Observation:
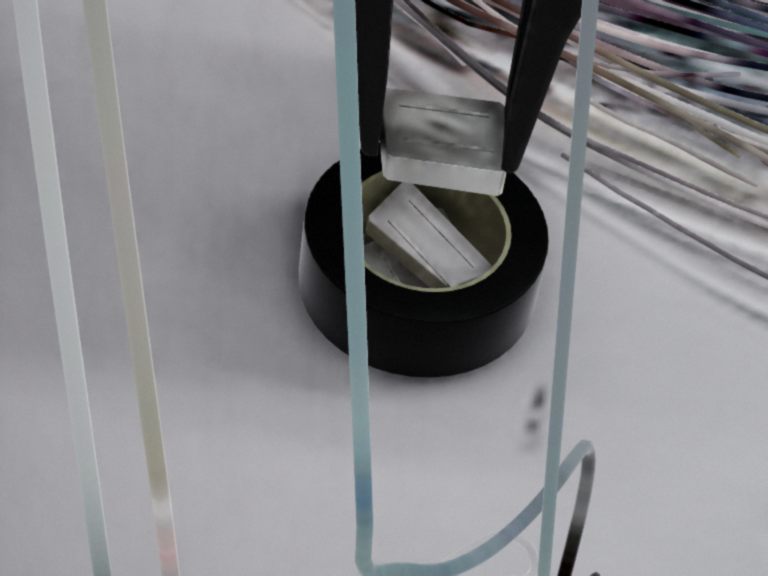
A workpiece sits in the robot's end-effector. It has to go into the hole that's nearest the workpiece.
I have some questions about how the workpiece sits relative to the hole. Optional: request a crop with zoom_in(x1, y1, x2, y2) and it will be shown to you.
zoom_in(240, 110, 540, 410)
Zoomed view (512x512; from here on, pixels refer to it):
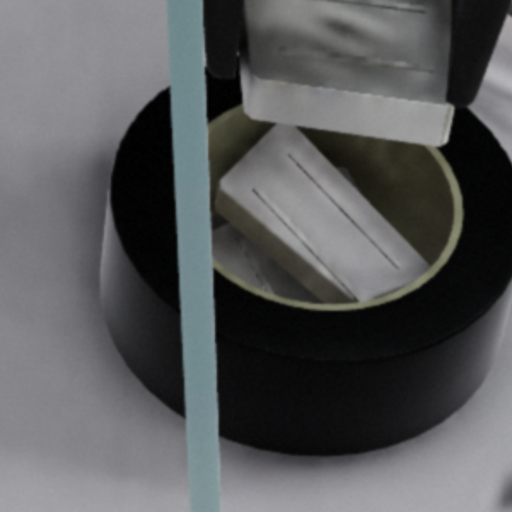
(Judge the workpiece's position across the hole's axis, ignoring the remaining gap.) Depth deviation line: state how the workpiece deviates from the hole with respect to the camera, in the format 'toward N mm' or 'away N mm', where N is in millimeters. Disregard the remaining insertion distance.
toward 5.2 mm
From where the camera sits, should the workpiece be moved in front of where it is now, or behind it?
behind
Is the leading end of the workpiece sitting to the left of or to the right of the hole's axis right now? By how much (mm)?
0.2 mm left
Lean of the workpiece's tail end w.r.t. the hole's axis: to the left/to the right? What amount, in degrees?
0°
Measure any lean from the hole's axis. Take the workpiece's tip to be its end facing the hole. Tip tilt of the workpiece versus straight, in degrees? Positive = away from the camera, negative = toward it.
+2°
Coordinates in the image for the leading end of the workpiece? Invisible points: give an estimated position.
[338, 76]
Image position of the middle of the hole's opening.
[319, 198]
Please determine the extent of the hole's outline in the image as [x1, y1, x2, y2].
[184, 97, 452, 303]
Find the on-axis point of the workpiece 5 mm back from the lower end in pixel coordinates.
[342, 50]
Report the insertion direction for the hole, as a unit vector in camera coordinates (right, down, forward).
[-0.10, 0.63, 0.77]
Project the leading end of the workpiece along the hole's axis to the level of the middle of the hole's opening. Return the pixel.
[313, 226]
